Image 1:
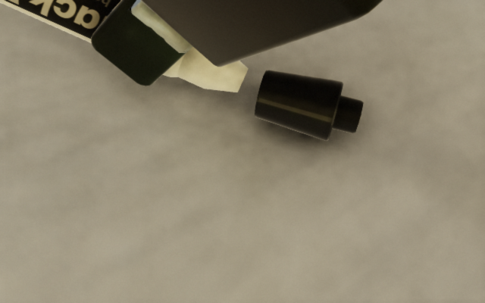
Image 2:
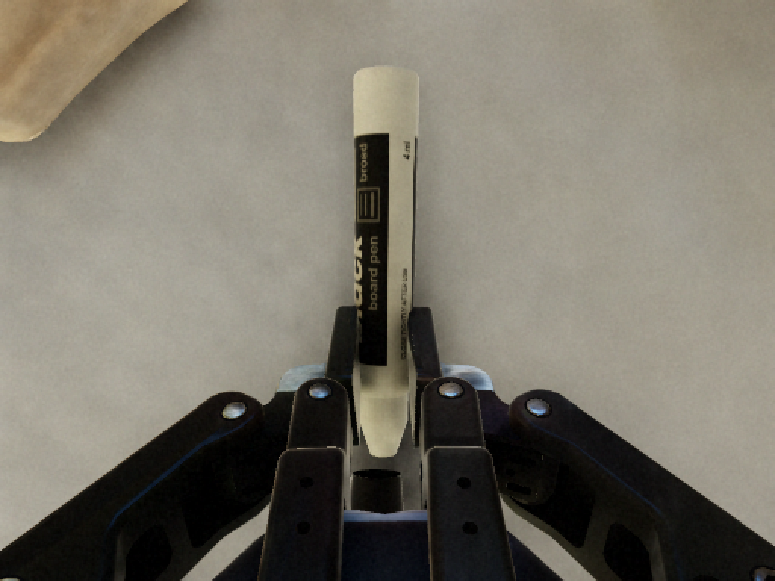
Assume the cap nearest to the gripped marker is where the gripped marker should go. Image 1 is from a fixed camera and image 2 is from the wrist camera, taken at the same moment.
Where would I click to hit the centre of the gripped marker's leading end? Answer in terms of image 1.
[242, 80]

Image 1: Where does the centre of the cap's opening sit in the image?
[262, 93]

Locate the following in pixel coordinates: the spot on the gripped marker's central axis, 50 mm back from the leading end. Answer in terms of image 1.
[92, 11]

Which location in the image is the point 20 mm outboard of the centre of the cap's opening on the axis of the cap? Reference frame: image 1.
[200, 78]

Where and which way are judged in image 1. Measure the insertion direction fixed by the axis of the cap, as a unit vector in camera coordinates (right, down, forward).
[0.96, 0.25, -0.13]

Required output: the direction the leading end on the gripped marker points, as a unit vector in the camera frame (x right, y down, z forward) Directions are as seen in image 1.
[0.91, 0.41, 0.05]

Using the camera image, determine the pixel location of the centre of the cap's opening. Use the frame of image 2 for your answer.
[376, 474]

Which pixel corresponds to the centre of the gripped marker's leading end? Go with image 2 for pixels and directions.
[383, 452]

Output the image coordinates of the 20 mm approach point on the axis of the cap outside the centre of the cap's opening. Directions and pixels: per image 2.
[377, 407]

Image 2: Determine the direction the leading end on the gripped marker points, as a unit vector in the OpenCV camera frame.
[-0.01, 0.99, 0.10]

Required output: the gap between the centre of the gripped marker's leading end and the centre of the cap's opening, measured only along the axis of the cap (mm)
6.8 mm

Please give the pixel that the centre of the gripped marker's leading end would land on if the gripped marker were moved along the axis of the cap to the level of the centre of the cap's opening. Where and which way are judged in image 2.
[382, 475]

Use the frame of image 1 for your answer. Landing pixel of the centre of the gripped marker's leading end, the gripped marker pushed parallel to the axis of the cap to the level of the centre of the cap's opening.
[264, 85]

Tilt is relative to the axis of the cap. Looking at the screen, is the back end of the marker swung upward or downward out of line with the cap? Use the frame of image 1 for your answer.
upward

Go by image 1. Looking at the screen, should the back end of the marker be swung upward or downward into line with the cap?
downward

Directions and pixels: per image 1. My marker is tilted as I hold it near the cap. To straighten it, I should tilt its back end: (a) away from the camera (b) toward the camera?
a

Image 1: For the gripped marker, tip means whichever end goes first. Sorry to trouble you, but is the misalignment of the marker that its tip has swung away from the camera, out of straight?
Yes
